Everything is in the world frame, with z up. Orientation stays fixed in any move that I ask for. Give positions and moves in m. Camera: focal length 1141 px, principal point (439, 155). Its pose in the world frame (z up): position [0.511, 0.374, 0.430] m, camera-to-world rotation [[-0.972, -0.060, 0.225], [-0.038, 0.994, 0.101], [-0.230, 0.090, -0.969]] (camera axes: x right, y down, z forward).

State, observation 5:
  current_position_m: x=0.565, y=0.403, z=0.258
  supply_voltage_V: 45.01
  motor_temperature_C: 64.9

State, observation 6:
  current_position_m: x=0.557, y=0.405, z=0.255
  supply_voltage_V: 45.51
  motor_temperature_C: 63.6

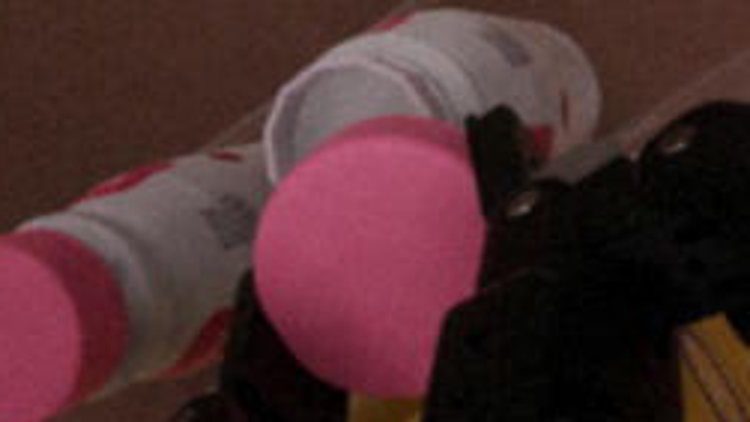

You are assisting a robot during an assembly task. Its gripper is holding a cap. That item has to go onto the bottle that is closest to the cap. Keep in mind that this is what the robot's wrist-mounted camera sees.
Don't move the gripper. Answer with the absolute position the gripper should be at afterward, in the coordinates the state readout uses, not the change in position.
x=0.557, y=0.405, z=0.255
